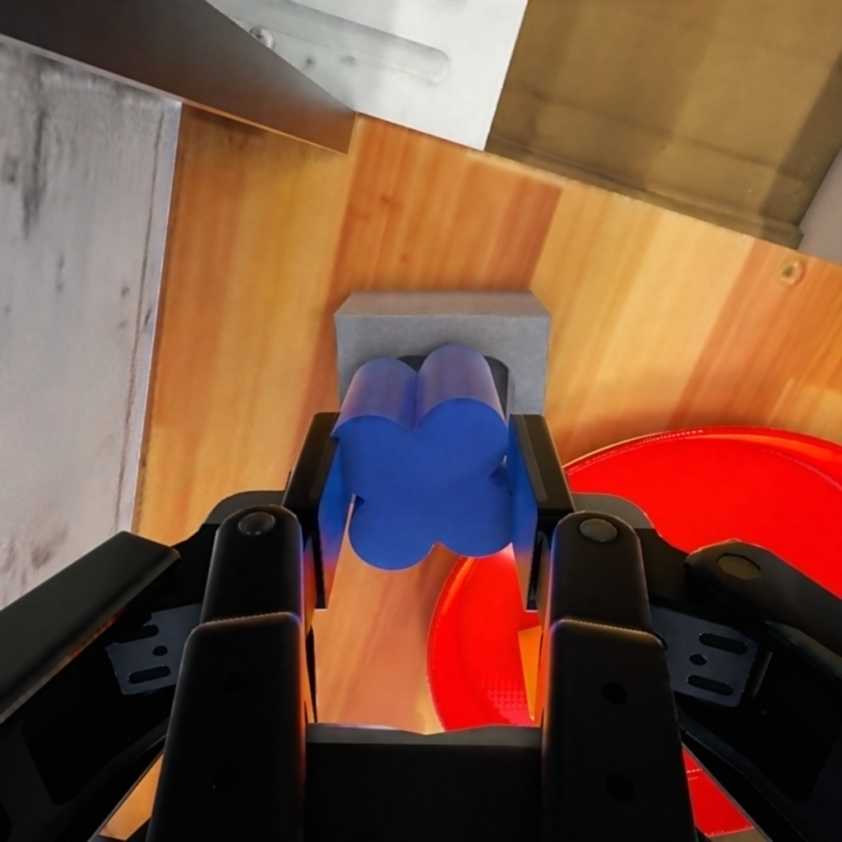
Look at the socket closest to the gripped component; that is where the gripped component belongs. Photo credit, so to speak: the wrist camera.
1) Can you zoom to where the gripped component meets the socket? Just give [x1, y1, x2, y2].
[280, 300, 570, 590]
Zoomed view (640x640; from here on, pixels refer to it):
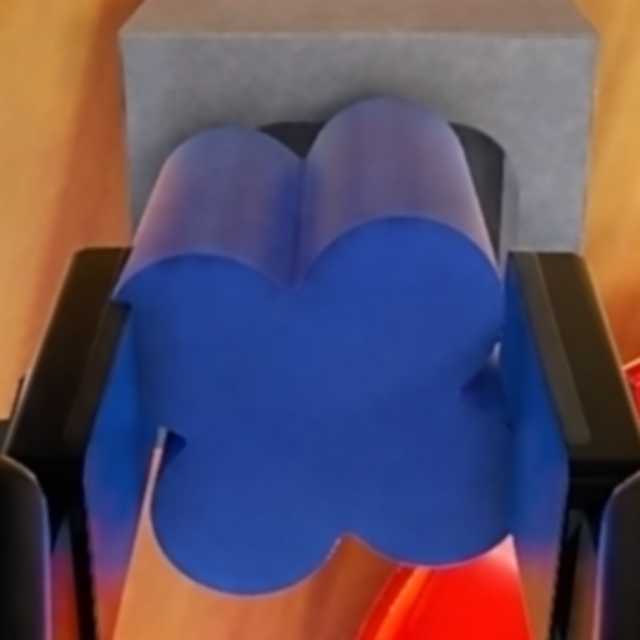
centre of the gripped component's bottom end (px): [324, 257]
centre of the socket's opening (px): [364, 266]
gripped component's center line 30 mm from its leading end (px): [322, 373]
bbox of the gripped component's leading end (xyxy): [139, 82, 498, 414]
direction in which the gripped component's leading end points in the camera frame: [0.02, -0.38, 0.92]
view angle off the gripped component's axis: 22°
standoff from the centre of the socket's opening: 4.6 mm
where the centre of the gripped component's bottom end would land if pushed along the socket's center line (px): [325, 243]

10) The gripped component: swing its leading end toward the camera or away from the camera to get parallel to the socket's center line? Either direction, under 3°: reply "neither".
neither

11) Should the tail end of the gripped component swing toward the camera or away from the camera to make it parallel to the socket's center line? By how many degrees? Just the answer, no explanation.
toward, 1°

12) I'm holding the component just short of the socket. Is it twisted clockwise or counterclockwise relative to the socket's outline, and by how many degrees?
Counterclockwise, 11 degrees.

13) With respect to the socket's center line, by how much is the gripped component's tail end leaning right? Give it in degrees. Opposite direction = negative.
1

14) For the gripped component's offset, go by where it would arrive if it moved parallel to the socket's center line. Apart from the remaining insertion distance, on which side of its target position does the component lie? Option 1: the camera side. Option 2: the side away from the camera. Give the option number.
1

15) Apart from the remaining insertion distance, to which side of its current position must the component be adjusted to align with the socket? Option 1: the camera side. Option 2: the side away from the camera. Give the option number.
2

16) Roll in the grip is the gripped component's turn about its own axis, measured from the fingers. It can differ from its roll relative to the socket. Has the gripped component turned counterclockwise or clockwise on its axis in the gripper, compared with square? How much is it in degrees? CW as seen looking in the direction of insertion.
counterclockwise, 11°
